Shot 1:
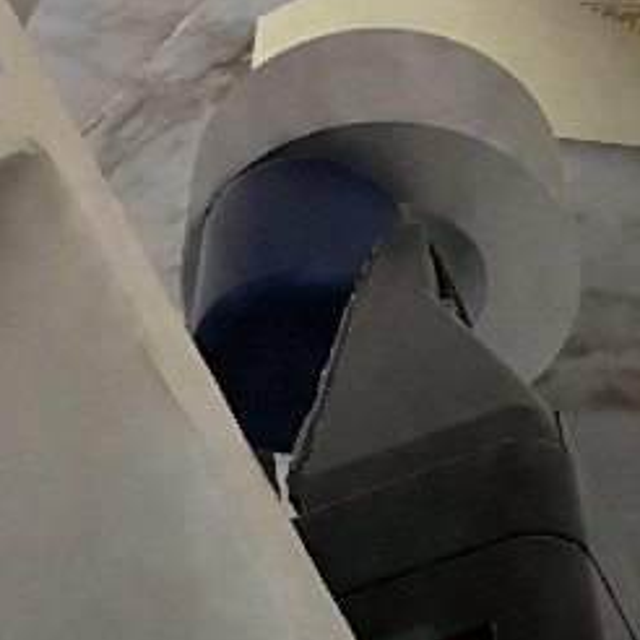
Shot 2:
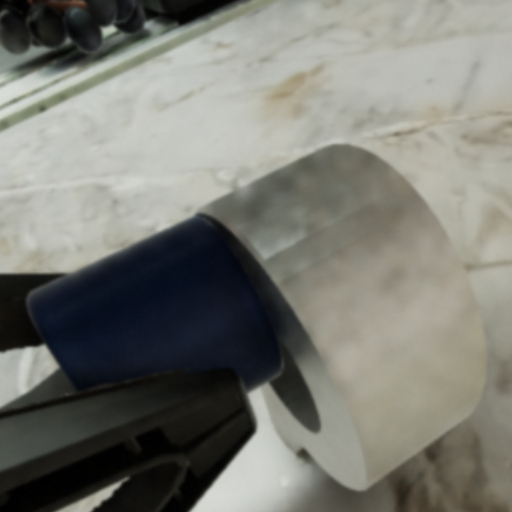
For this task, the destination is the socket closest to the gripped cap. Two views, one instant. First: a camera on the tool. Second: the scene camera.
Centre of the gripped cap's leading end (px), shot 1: (307, 243)
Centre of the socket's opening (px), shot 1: (382, 289)
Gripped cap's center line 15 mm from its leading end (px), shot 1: (304, 316)
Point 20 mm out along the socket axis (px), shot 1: (387, 395)
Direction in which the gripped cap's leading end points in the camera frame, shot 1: [-0.04, -0.44, 0.90]
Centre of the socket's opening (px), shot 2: (275, 366)
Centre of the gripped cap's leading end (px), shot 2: (237, 302)
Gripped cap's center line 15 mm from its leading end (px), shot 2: (150, 347)
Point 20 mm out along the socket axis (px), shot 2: (172, 428)
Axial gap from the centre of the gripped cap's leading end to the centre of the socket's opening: 0.0009 m
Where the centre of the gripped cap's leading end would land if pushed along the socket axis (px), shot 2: (242, 299)
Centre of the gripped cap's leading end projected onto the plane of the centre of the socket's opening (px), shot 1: (307, 238)
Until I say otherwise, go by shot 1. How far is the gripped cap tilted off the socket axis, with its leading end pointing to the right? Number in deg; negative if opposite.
1
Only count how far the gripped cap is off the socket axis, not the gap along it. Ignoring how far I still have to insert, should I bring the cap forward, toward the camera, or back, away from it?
I should bring it back.
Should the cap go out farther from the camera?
Yes
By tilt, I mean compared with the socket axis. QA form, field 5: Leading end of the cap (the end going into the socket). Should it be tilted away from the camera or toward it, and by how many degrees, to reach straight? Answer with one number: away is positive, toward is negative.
-2°
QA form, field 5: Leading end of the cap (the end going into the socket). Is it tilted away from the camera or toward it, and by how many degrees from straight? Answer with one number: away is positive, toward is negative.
2°
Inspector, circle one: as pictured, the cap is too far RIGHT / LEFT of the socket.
Left
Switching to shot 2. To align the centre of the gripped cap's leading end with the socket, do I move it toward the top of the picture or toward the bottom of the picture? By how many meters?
0.0119 m down
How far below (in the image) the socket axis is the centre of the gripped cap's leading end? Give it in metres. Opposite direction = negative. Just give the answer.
-0.0119
